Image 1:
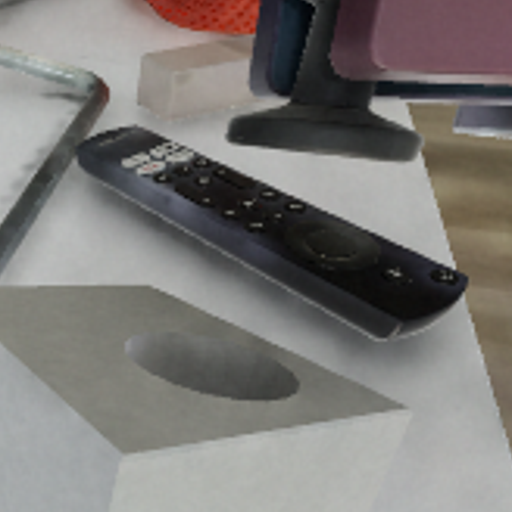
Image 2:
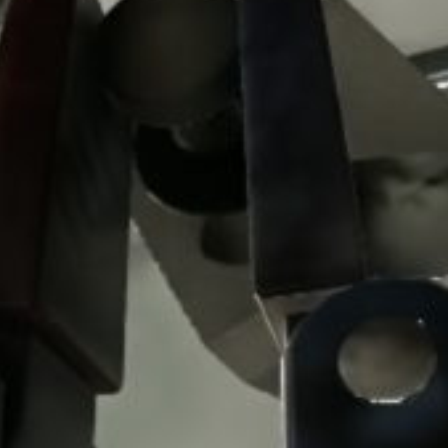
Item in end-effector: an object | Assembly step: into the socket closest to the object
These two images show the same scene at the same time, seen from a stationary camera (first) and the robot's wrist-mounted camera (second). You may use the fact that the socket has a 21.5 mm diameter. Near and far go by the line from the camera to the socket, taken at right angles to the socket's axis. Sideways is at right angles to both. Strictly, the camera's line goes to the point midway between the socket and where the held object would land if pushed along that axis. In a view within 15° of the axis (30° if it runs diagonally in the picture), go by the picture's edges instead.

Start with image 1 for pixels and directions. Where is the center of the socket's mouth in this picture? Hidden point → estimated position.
[208, 362]

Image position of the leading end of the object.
[313, 154]

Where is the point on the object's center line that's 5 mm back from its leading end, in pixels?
[327, 107]

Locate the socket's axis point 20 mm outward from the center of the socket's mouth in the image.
[252, 206]

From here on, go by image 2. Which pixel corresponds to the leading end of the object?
[219, 147]

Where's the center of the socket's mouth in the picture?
[246, 199]

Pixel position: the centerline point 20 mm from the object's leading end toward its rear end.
[171, 45]

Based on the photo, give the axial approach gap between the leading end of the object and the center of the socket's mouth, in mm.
26.4 mm

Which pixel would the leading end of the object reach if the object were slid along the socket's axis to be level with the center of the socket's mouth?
[265, 233]

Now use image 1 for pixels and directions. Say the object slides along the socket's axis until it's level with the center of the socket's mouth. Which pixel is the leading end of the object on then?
[249, 360]

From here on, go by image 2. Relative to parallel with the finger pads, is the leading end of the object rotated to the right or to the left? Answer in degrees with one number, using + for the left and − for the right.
-3

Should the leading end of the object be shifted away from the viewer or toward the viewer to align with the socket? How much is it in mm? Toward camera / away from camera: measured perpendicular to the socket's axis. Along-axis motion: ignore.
away, 6.6 mm

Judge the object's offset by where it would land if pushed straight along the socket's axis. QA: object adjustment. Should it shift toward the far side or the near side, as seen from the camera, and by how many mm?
Far side, 6.6 mm

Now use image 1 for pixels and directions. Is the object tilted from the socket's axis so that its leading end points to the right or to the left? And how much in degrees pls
right, 1°
